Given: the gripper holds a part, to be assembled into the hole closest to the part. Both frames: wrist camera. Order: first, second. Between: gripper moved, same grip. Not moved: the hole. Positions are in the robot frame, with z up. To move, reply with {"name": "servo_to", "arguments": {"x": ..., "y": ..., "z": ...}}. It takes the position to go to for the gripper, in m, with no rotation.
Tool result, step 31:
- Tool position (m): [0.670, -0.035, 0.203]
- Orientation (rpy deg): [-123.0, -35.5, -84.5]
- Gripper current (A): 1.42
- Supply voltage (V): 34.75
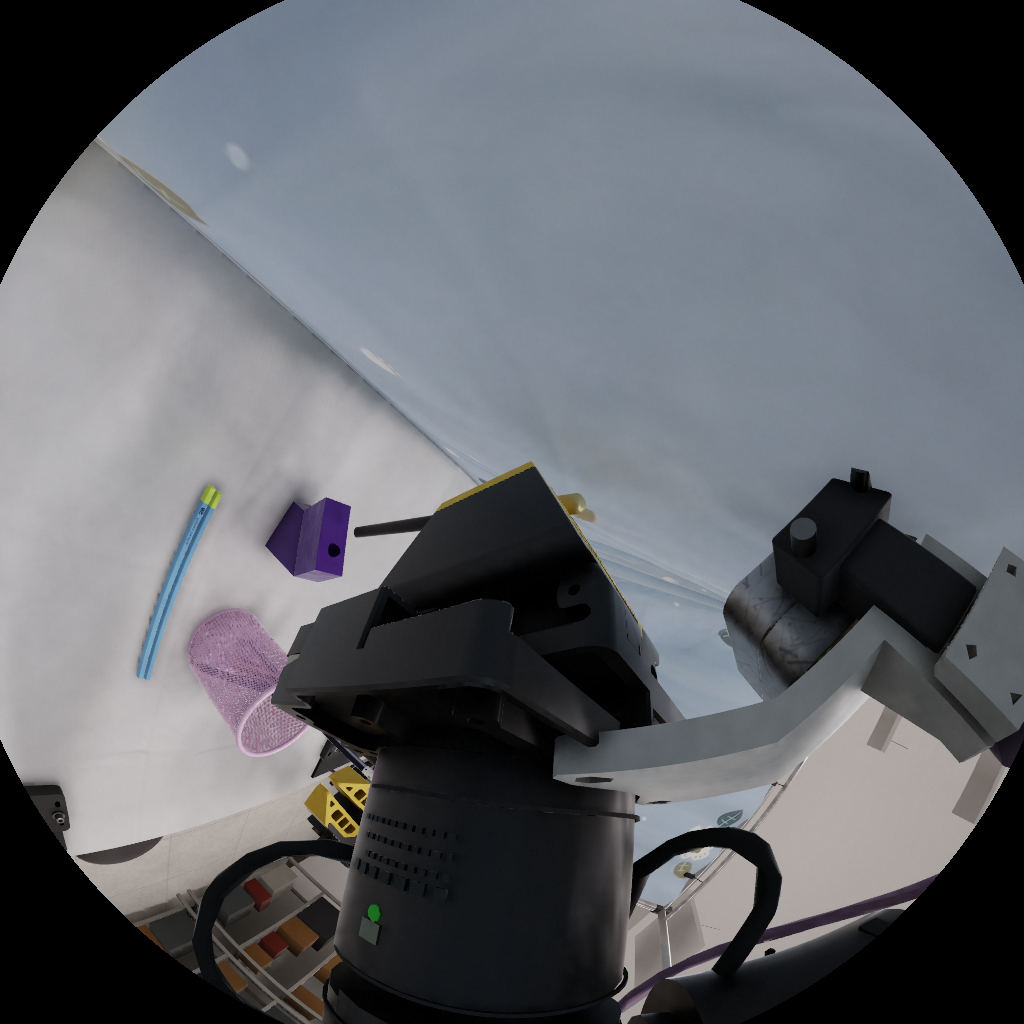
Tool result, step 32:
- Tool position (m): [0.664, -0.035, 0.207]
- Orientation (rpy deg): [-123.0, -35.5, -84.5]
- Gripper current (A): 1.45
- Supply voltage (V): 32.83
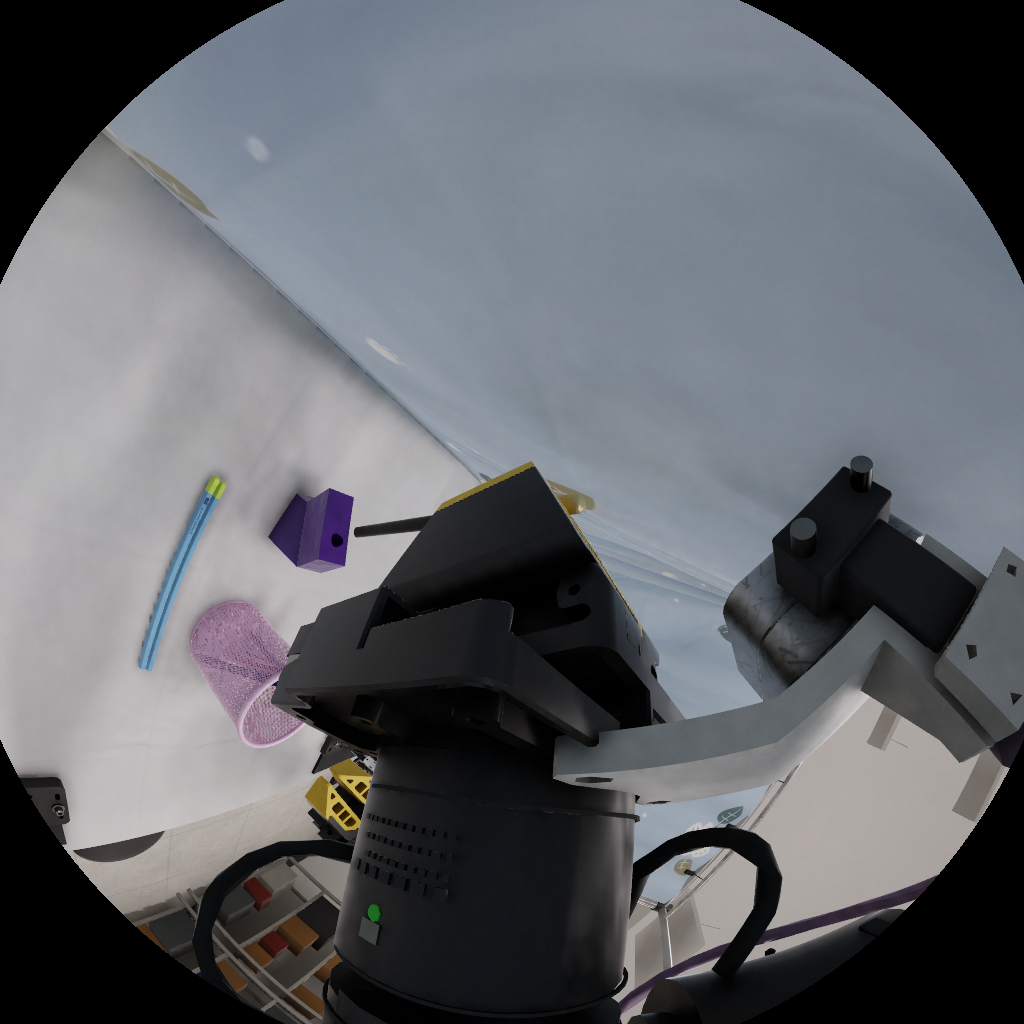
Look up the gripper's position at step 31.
[0.670, -0.035, 0.203]

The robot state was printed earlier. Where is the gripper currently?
[0.664, -0.035, 0.207]

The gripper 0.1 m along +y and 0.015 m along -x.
{"name": "servo_to", "arguments": {"x": 0.649, "y": 0.065, "z": 0.207}}
